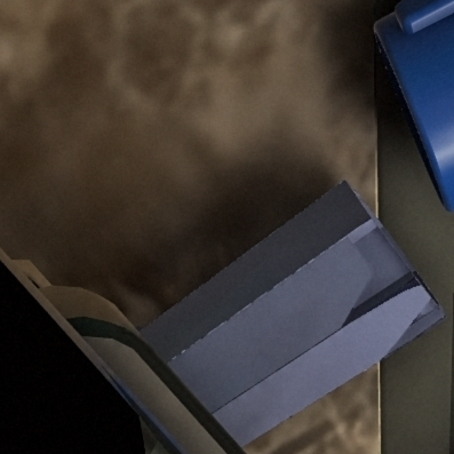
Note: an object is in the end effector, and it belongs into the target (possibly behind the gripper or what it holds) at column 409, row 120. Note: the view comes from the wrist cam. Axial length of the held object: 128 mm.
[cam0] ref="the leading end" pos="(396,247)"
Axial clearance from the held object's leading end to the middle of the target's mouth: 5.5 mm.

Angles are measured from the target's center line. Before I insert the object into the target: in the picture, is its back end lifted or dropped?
Dropped

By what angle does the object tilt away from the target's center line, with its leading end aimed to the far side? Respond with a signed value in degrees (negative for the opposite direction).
0
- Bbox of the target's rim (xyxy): [374, 32, 444, 206]
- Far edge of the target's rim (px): (408,125)
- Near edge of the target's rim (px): (411,113)
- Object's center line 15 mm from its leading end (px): (274,330)
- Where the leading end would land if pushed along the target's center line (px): (452,224)
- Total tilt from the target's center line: 13°
